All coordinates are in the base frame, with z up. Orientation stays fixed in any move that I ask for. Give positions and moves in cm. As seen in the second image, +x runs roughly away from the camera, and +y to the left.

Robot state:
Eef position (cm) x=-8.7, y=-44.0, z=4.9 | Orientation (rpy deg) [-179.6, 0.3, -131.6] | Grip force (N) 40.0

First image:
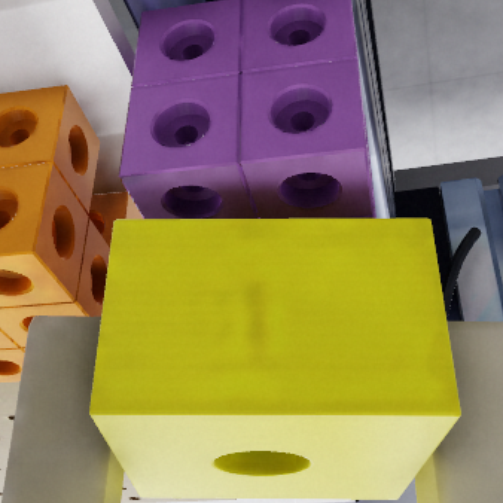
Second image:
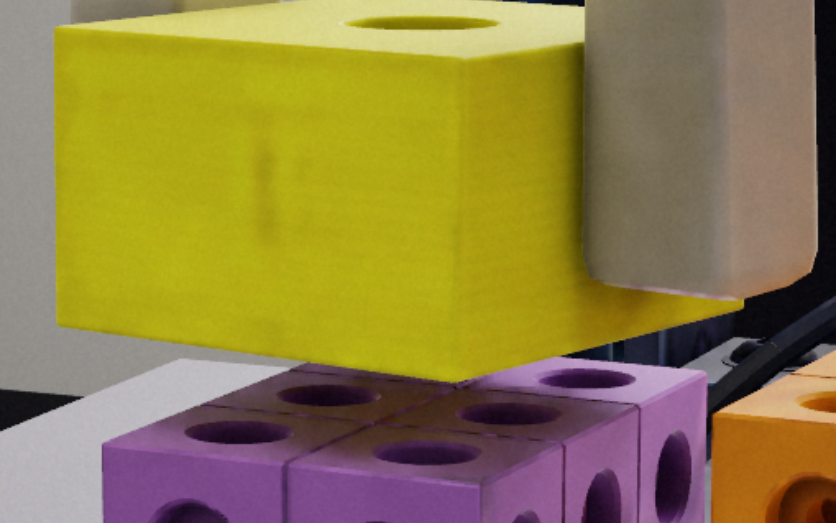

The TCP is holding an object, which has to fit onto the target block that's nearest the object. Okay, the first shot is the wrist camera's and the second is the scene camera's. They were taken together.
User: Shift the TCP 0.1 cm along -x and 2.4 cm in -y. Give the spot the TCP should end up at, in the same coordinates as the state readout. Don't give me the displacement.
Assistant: x=-8.8, y=-46.4, z=4.9
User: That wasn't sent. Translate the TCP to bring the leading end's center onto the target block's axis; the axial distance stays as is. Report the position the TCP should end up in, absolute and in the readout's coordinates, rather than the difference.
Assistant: x=-8.5, y=-44.1, z=4.9
